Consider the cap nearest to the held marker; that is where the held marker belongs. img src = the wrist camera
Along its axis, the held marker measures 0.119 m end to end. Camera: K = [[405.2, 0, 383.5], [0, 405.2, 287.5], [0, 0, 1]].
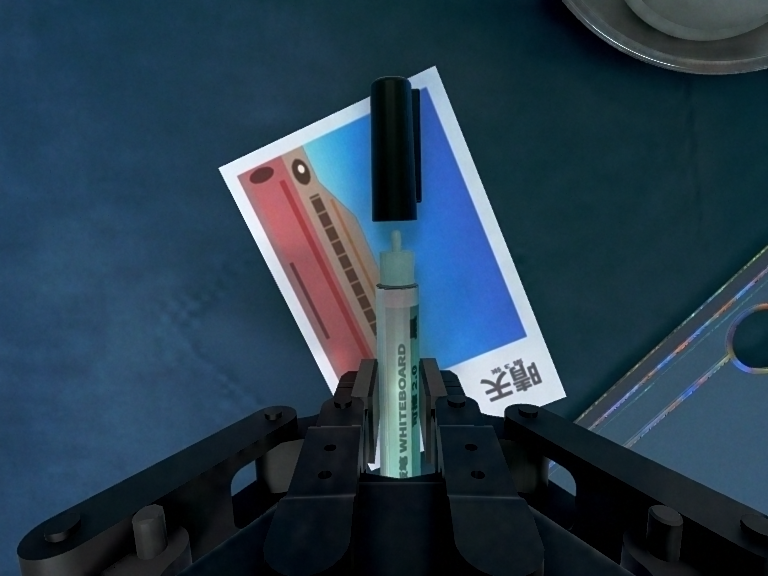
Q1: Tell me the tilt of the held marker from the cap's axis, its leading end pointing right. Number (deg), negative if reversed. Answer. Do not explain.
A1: 1
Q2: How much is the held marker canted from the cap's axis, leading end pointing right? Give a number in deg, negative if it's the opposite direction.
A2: 1
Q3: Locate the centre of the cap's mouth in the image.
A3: (394, 220)
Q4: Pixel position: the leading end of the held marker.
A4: (396, 229)
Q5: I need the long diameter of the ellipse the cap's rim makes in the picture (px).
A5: 39 px
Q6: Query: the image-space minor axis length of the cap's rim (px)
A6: 1 px
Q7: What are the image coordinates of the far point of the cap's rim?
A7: (394, 220)
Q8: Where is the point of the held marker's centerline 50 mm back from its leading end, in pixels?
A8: (398, 363)
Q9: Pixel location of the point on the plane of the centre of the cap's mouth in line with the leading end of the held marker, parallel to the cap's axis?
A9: (395, 220)
